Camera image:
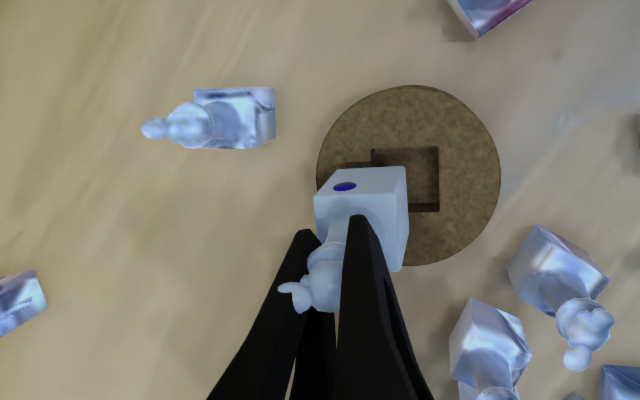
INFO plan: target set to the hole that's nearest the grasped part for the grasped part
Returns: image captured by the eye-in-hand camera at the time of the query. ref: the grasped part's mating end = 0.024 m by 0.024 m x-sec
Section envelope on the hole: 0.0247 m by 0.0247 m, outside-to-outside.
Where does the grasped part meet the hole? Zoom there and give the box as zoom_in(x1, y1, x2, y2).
zoom_in(270, 70, 520, 320)
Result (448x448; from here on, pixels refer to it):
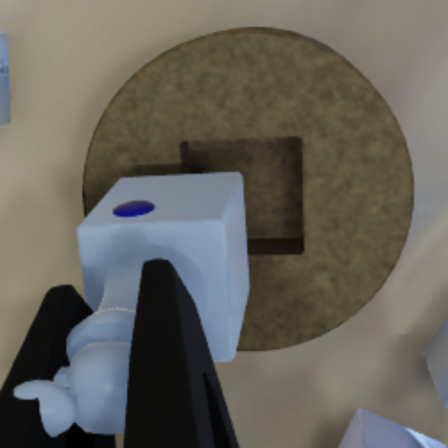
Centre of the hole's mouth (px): [241, 197]
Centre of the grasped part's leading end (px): [184, 234]
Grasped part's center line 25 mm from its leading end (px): [163, 277]
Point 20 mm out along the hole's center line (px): [235, 218]

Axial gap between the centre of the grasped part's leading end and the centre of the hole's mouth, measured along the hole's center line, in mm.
Can't tell exactly from nearly end-on: probably 3 to 23 mm. A side view would settle it.
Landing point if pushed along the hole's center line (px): [192, 216]

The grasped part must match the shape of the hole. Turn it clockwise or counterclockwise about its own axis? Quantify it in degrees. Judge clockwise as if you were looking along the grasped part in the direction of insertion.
1° clockwise

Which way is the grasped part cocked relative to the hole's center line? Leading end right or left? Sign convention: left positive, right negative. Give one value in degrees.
-1

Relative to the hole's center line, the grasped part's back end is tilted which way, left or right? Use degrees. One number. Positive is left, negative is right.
1

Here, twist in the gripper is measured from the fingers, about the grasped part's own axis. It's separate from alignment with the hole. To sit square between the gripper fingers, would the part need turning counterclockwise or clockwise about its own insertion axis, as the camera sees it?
Counterclockwise

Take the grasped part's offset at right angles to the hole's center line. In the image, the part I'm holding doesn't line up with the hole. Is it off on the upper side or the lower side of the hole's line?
lower

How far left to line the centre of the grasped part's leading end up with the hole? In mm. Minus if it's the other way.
-10

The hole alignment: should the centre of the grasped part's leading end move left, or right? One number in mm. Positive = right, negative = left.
10

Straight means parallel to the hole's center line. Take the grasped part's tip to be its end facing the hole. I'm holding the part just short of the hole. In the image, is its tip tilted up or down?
Up

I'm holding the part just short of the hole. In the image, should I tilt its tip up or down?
Down
